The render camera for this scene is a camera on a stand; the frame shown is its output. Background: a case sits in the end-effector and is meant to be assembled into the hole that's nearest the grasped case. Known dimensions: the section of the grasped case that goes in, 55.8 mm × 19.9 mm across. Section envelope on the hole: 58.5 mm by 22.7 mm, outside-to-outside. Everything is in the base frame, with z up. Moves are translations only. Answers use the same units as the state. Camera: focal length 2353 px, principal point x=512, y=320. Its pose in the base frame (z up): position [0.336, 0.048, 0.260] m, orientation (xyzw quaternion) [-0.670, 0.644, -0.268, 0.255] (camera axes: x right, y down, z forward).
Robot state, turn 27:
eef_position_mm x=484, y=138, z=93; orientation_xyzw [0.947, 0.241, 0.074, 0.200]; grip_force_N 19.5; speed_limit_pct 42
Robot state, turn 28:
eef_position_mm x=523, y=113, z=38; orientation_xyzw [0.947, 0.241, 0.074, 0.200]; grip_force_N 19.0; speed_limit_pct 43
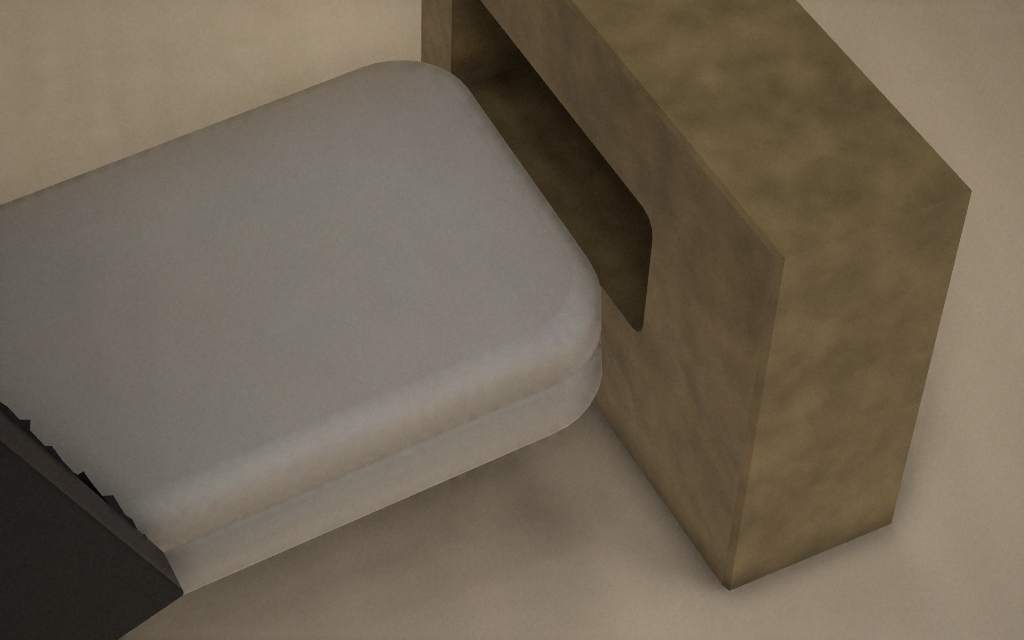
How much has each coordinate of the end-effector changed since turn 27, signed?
x=39, y=-25, z=-55

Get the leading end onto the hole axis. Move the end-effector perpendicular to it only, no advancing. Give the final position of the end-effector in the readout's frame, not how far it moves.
x=538, y=121, z=31
